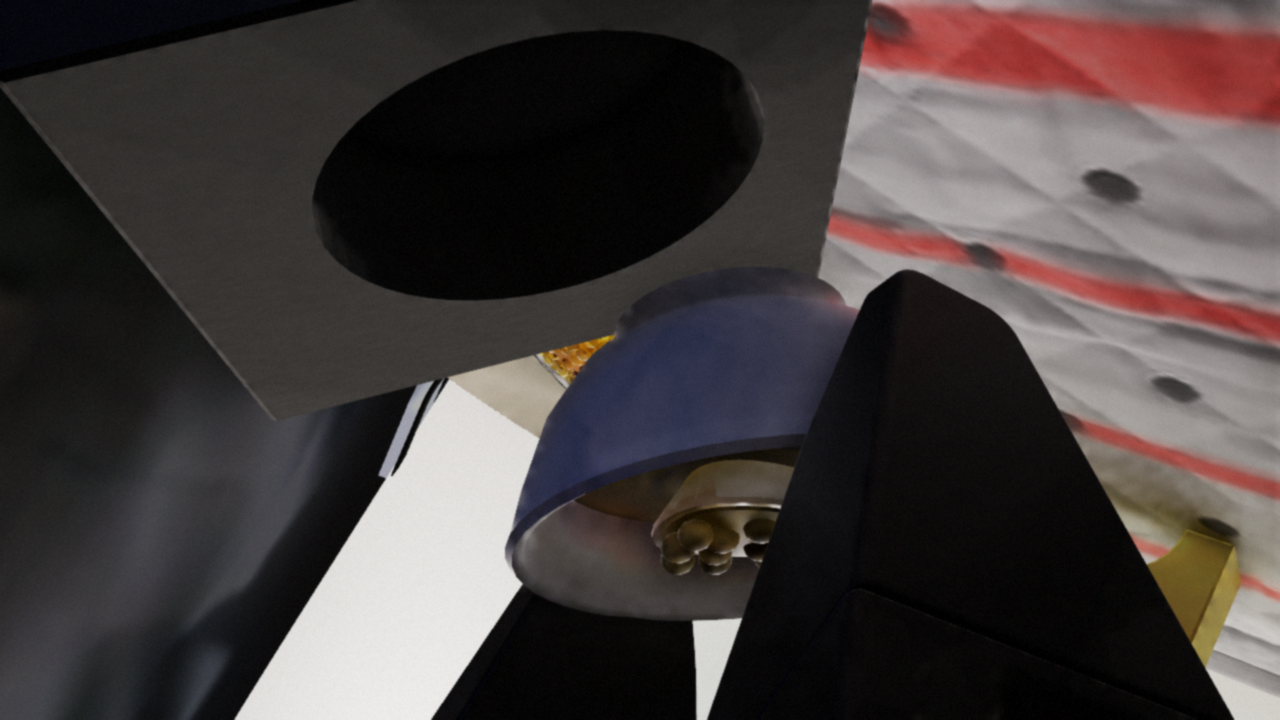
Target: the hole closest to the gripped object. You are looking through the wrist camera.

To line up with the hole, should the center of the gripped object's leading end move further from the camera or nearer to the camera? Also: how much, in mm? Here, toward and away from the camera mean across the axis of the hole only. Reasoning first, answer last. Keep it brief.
Leading end at (730,328), hole at (544,184)
Gap along the axis ≈ 17.2 mm
Pushed straight in, it lands at (678,168)
Its miss has a component of 23.2 px further from the camera
Scale that way ≈ 5.72 px/mm
Offset = 23.2 / 5.72 = 4.1 mm
=> Nearer, 4.1 mm
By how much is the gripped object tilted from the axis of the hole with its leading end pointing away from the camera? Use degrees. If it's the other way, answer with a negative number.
5
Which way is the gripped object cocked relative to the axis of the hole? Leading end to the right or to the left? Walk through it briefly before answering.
Leading end at (730,328)
20 mm back along its center line: (759,543)
If it were straight, that would be at (799,541)
The difference has a component of 39.6 px to the left
At about 12.27 px/mm, that's 39.6 / 12.27 = 3.2 mm
Its rear end leans asin(3.2 / 20) = 9° that way, so its leading end points to the right
=> Right
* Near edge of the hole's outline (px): (490,48)
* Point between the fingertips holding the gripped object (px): (765,408)
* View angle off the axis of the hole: 58°
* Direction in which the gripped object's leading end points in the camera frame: [-0.09, -0.88, 0.46]
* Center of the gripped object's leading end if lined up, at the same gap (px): (590,350)
